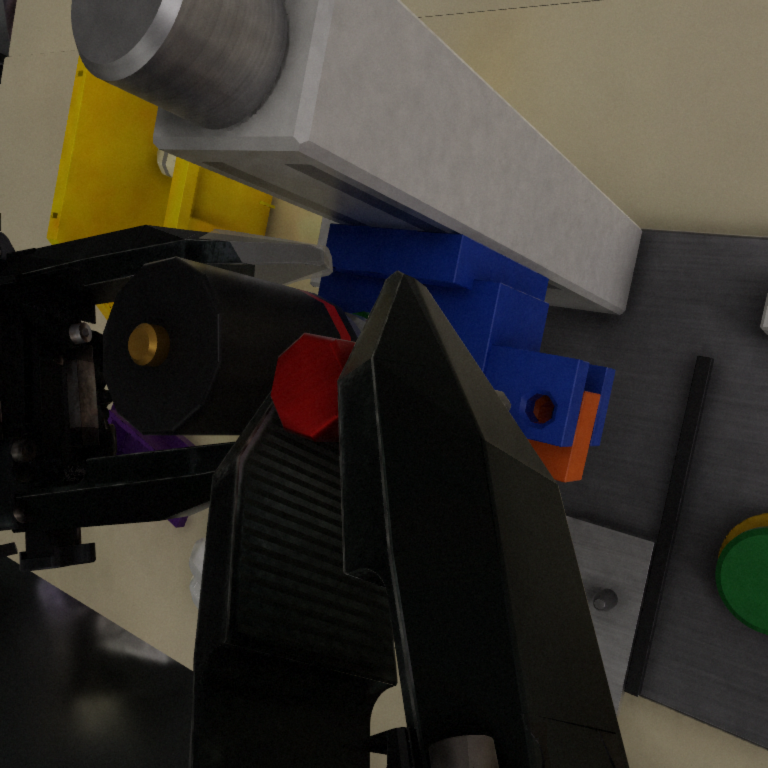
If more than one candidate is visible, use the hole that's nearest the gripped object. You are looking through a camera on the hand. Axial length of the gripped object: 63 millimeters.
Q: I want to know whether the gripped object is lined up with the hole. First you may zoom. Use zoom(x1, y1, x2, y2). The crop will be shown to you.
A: zoom(480, 350, 630, 500)
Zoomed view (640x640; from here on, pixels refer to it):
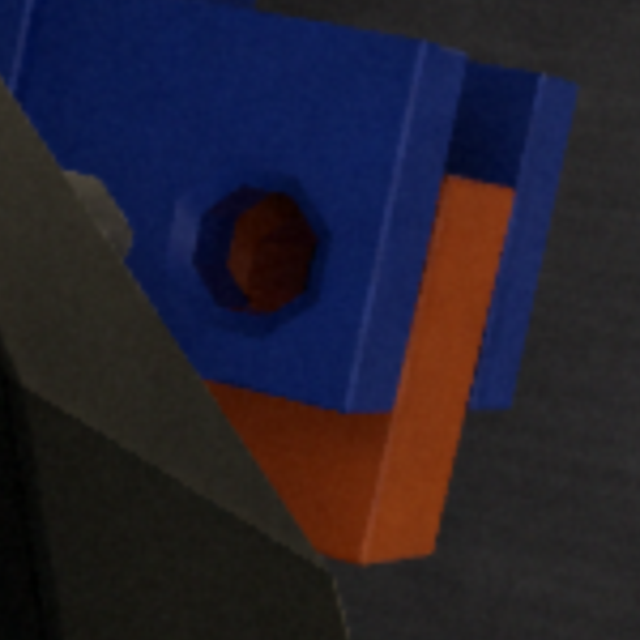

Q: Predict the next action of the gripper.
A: Swing the gripped object's rear end 3° to the near side, pivoting on its leading end. Shift the gripped object 4 mm to the far side. Then push it straight in.
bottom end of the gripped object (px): (110, 237)
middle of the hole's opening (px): (247, 250)
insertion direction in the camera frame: [0.55, 0.06, 0.83]
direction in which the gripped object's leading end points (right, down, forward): [0.60, 0.07, 0.80]
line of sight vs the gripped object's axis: 27°
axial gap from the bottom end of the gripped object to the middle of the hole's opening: 29 mm
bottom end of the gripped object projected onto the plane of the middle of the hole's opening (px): (317, 257)
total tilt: 3°
